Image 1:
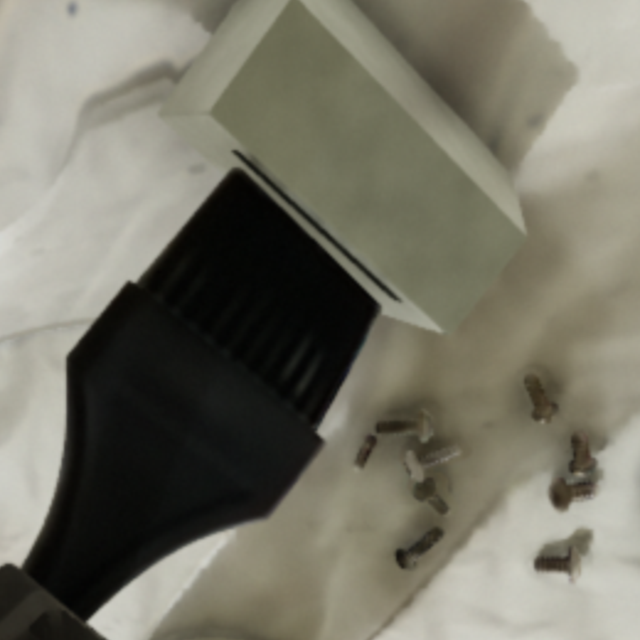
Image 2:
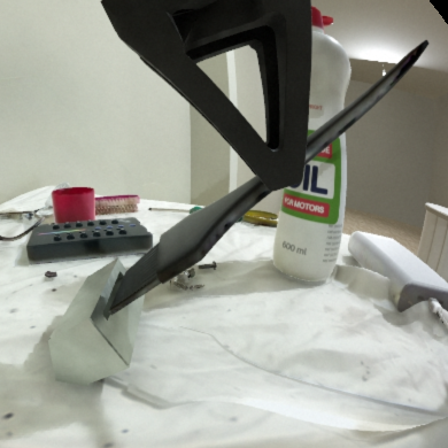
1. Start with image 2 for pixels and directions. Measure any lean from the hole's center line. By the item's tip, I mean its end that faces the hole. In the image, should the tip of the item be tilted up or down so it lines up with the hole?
up

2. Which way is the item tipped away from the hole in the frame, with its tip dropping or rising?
dropping

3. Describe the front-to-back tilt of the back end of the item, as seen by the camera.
Leaning toward the camera

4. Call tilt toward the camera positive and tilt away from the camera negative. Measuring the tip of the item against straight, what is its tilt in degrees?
-4°

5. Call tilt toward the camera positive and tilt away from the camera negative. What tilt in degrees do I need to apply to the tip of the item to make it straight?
+4°
